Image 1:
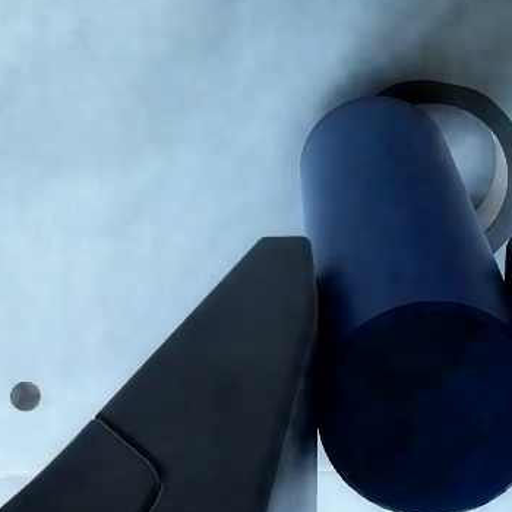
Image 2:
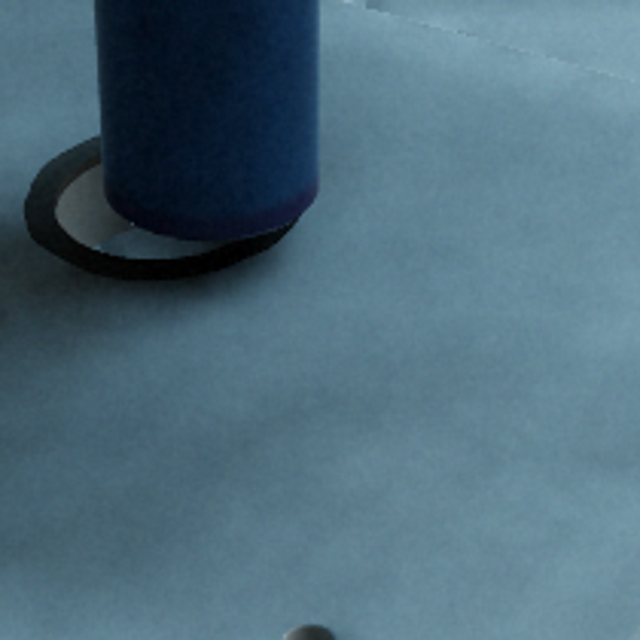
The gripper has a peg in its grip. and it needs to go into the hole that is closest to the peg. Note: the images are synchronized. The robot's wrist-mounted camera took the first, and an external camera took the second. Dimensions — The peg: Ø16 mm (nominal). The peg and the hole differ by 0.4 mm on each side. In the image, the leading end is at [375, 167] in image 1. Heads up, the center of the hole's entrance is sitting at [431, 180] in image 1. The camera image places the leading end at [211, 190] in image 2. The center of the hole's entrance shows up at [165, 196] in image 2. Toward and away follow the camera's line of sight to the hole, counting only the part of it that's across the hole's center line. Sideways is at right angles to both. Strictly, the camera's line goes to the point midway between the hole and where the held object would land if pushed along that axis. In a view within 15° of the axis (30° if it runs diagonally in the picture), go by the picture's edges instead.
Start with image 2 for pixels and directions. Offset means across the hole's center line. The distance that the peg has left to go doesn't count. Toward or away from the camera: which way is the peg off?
Toward the camera

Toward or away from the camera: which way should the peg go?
Away from the camera
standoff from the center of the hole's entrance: 4.0 mm
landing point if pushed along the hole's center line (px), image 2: [215, 235]
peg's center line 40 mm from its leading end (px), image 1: [418, 350]

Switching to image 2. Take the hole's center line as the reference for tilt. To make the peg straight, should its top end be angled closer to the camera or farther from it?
It should be angled closer to the camera.

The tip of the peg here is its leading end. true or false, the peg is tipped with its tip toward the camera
true
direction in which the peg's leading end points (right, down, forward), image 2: [0.01, 0.80, 0.60]
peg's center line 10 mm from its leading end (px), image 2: [208, 68]

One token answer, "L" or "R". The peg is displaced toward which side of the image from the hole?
R

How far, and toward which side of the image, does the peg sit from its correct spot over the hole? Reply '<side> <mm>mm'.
right 3.6mm
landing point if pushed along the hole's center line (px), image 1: [372, 157]

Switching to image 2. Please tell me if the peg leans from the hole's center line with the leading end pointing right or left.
left

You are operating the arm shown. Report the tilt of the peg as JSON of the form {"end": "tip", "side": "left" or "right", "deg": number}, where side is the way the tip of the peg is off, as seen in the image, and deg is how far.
{"end": "tip", "side": "left", "deg": 3}
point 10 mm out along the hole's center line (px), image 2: [154, 83]

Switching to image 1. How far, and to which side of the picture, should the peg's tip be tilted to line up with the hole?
2° to the left

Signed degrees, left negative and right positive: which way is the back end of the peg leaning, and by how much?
-2°

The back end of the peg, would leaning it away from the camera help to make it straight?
No
